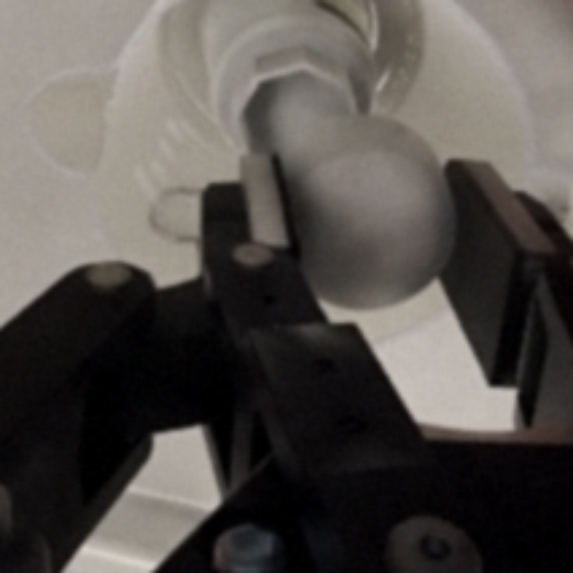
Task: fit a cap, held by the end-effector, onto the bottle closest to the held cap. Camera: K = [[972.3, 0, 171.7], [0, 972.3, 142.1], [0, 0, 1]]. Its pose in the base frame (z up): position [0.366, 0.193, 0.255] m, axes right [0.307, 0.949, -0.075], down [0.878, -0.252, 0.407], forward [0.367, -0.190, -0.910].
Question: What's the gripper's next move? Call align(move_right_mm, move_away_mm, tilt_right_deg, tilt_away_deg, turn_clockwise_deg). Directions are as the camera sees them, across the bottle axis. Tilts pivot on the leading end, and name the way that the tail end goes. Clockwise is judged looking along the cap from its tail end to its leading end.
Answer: align(-8.4, -4.4, -4, 3, 0)
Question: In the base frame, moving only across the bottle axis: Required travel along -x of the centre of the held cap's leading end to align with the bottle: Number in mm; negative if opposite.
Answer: 5.3
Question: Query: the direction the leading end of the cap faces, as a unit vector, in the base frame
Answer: [0.04, -0.08, -1.00]
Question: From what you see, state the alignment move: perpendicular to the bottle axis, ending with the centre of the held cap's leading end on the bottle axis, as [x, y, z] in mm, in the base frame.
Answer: [-5.3, -7.9, 0.0]
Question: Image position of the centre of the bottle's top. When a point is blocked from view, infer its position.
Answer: [296, 124]
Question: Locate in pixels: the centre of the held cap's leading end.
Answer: [354, 200]
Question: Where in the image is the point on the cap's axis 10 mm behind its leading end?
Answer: [364, 225]
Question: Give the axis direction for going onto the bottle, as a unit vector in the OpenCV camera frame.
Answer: [0.07, -0.41, 0.91]
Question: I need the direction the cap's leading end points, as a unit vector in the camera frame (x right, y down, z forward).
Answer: [0.01, -0.35, 0.94]
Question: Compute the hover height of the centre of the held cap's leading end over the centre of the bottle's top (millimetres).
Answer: 27.5
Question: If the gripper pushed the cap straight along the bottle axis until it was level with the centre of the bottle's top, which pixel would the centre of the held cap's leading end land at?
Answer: [341, 137]
